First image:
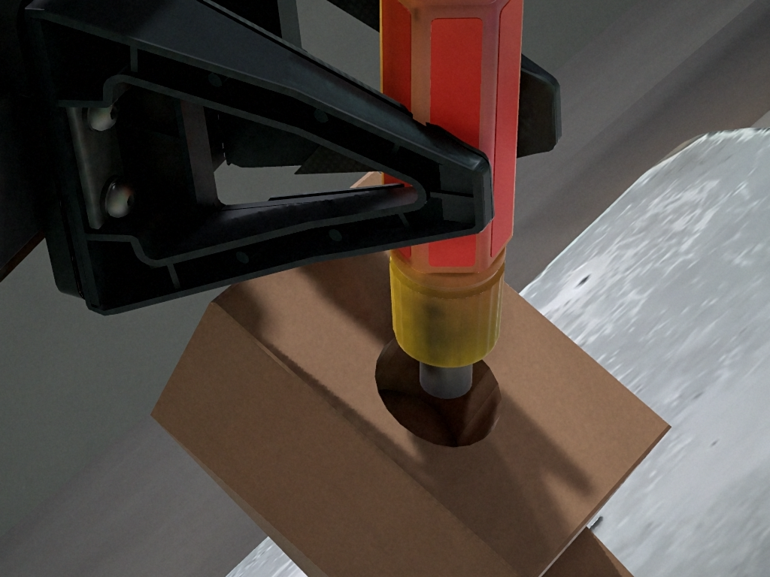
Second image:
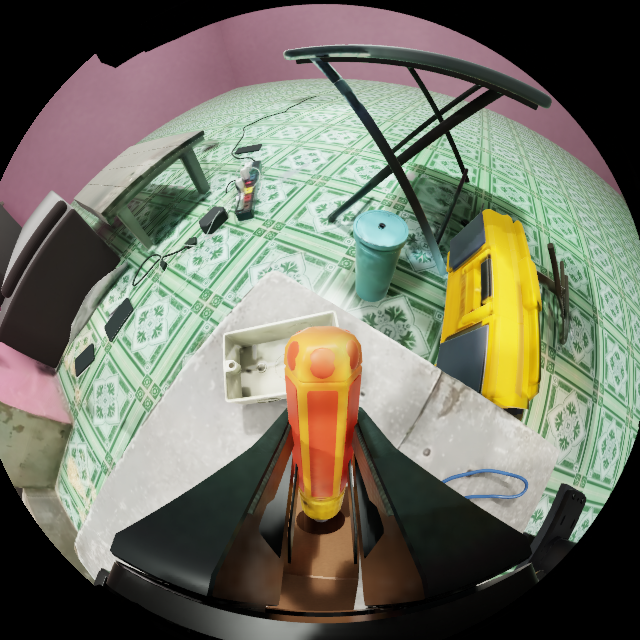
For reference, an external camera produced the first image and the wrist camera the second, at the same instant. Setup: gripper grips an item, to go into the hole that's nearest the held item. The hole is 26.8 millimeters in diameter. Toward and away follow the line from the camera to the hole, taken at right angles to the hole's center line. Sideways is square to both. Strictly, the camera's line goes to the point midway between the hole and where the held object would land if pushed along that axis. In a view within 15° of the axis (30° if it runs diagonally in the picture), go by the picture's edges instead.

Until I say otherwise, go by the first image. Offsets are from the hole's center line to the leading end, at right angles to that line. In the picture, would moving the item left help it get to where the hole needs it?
Yes

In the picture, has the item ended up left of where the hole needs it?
No

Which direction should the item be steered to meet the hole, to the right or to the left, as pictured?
It should be steered to the left.

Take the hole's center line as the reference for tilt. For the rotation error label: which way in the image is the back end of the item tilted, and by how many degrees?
Left, 24°
